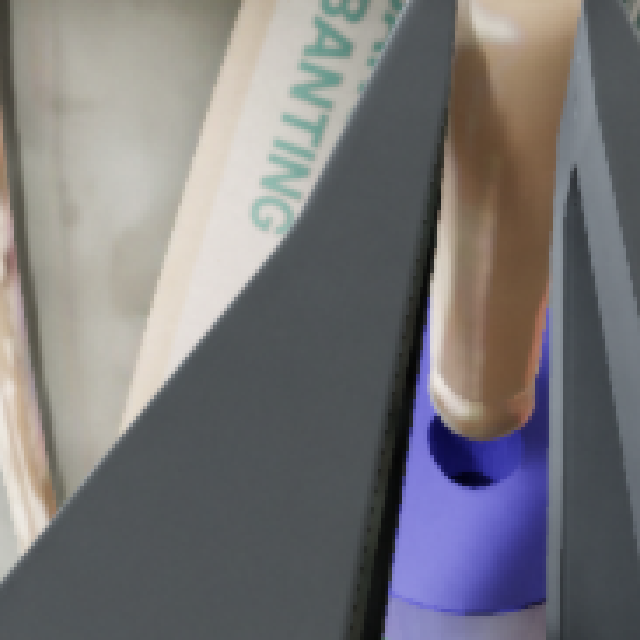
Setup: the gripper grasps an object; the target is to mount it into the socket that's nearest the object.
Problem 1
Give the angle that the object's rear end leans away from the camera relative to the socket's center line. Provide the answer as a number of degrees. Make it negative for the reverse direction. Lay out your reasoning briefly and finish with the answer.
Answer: If it were straight, the object would be seen about 23° from end-on
It's seen about 32° from end-on
Its rear end leans 32 - 23 = 9° away from the camera, so its leading end points toward the camera
Answer: 9

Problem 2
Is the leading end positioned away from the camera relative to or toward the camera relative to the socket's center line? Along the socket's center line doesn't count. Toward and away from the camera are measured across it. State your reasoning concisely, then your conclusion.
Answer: Leading end at (481, 396), socket at (475, 442)
Gap along the axis ≈ 32.3 mm
Pushed straight in, it lands at (476, 470)
Its miss has a component of 28.3 px toward the camera
Scale that way ≈ 5.5 px/mm
Offset = 28.3 / 5.5 = 5.1 mm
Answer: Toward

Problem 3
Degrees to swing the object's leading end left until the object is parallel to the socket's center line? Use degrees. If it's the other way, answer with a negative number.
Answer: -1

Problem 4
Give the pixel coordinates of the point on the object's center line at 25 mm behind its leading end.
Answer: (490, 287)

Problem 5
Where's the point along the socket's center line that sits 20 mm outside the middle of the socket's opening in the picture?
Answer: (477, 396)

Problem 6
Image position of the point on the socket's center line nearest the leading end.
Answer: (479, 363)

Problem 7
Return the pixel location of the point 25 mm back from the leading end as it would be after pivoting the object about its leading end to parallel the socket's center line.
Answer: (486, 315)

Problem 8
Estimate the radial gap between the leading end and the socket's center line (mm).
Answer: 5.2
